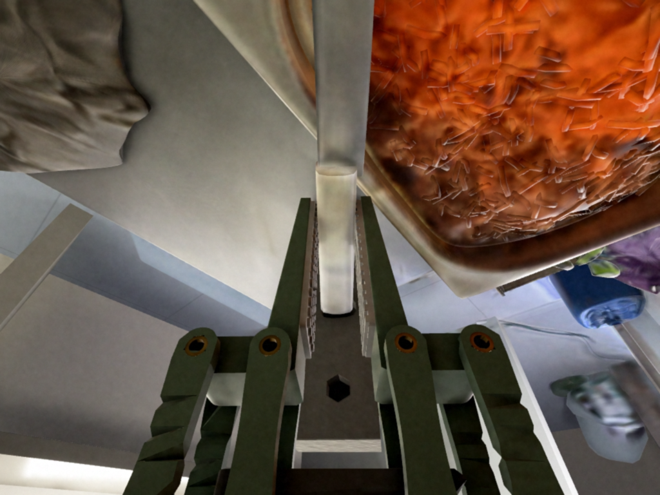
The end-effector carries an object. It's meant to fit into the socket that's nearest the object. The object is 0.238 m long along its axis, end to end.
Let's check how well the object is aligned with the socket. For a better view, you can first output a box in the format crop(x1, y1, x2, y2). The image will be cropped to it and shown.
crop(260, 200, 400, 340)
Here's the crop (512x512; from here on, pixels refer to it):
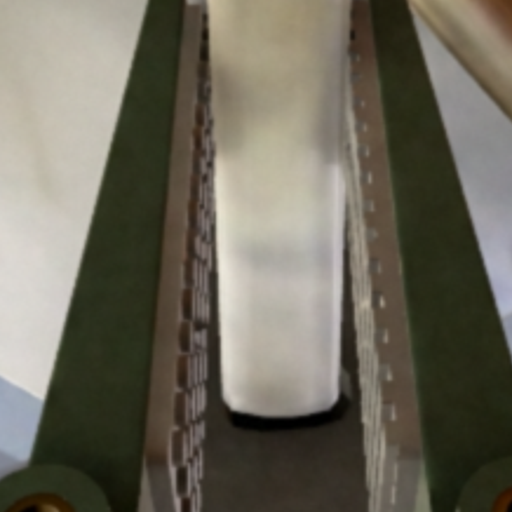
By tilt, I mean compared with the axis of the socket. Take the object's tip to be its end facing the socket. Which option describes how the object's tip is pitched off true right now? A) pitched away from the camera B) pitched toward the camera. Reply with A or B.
A
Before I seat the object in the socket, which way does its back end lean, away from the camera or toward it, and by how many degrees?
Toward the camera, by 6 degrees.
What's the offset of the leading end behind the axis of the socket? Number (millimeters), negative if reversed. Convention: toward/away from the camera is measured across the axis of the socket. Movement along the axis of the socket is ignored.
-7.9
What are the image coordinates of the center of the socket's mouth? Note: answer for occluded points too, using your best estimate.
[286, 394]
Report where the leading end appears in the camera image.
[280, 399]
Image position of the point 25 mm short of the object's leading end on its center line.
[280, 330]
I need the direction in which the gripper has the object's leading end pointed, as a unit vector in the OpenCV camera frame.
[0.02, 0.64, 0.77]
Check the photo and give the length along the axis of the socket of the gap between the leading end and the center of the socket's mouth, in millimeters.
10.7
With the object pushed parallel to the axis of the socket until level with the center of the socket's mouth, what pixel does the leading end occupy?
[287, 428]
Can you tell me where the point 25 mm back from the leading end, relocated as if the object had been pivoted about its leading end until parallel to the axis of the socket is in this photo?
[263, 321]
